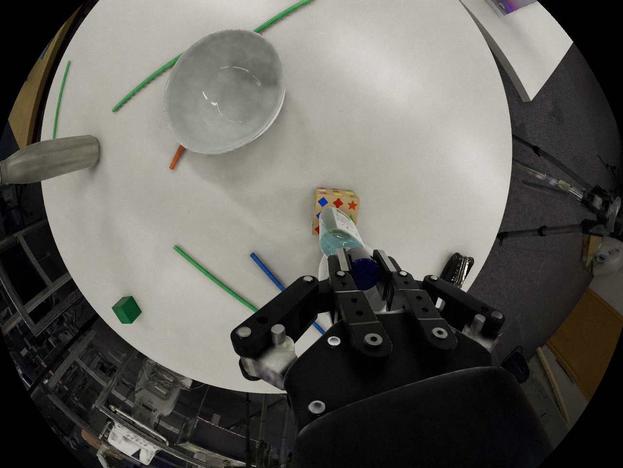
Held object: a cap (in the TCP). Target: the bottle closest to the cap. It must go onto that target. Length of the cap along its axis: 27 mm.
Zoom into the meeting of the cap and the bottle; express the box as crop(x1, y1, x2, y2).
crop(320, 210, 420, 310)
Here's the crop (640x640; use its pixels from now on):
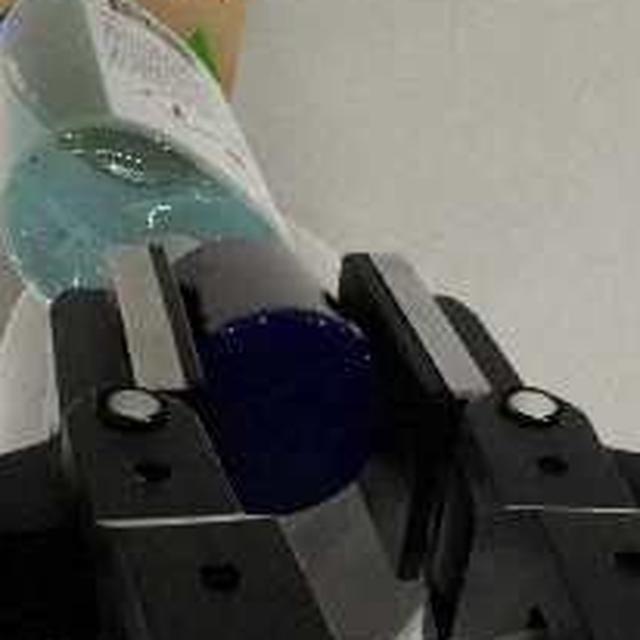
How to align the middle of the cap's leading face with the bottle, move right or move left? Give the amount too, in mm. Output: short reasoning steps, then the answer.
Leading end at [235, 328], bottle at [164, 285]
Gap along the axis ≈ 19.1 mm
Pushed straight on, it lands at [213, 262]
Its miss has a component of 53.4 px right
Scale that way ≈ 7.41 px/mm
Offset = 53.4 / 7.41 = 7.2 mm
Final answer: 7.2 mm left
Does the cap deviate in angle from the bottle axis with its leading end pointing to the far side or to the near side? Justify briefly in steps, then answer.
If it were straight, the cap would be seen about 29° from end-on
It's seen about 24° from end-on
Its rear end leans 29 - 24 = 5° to the near side, so its leading end points to the far side
Final answer: far side
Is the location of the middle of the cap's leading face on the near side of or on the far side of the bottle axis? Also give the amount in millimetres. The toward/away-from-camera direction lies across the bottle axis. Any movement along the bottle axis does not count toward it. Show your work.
Leading end at [235, 328], bottle at [164, 285]
Gap along the axis ≈ 19.1 mm
Pushed straight on, it lands at [213, 262]
Its miss has a component of 7.1 px to the near side
Scale that way ≈ 6.66 px/mm
Offset = 7.1 / 6.66 = 1.1 mm
Final answer: 1.1 mm to the near side
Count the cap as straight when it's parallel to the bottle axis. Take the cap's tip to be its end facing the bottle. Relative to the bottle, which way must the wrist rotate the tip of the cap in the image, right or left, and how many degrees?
Right, 3 degrees
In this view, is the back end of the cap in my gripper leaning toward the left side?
No
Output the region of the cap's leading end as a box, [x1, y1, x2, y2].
[139, 236, 329, 417]
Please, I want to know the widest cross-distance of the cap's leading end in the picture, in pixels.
195
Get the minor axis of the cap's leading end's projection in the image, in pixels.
177
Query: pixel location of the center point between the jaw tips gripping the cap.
[240, 328]
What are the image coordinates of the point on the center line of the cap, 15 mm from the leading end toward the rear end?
[258, 376]
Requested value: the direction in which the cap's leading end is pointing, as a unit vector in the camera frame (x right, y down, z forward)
[0.01, -0.24, 0.97]
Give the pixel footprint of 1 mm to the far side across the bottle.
6.6
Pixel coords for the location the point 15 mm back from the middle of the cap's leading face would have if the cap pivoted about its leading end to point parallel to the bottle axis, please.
[256, 390]
